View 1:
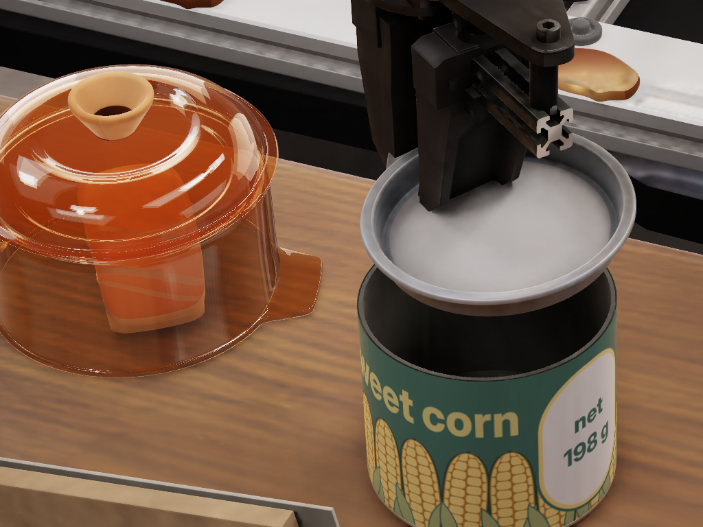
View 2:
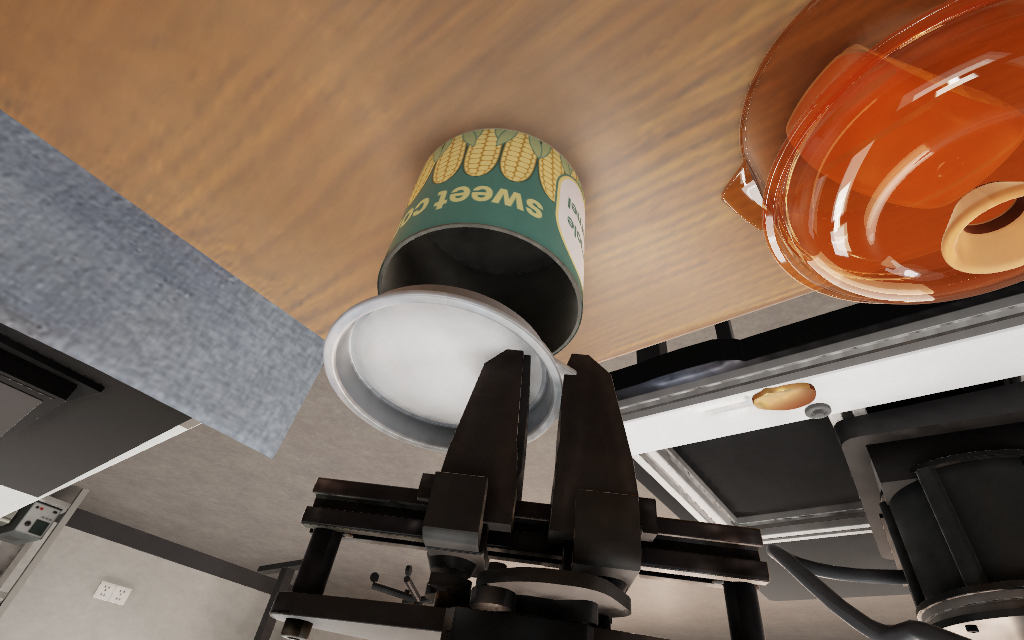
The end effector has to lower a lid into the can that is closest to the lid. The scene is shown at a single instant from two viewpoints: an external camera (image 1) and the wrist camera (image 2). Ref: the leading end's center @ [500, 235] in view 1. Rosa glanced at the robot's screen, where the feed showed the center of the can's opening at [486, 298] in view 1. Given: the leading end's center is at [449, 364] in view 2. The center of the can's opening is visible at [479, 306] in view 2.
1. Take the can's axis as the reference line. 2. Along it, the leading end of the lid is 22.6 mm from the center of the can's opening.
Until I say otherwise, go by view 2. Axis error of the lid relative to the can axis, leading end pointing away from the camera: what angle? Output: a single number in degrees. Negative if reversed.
+5
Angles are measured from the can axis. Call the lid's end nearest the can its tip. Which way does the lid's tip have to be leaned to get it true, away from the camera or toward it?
Toward
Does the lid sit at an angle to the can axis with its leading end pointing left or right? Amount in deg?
2 deg right
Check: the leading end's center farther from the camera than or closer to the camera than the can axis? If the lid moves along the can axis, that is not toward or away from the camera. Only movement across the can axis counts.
farther
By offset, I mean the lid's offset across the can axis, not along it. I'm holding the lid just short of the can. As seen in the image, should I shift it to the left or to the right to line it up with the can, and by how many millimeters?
To the right, 5.0 mm
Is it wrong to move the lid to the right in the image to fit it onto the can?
No
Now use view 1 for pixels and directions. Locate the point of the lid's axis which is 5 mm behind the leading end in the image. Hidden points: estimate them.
[498, 220]
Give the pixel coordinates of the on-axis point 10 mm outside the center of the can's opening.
[485, 266]
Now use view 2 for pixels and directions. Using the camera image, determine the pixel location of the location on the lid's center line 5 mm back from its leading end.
[445, 377]
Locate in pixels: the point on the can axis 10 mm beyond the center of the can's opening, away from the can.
[474, 330]
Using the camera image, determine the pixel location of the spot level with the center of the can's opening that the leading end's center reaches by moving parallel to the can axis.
[462, 308]
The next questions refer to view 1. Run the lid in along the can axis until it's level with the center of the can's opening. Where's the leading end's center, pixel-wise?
[502, 308]
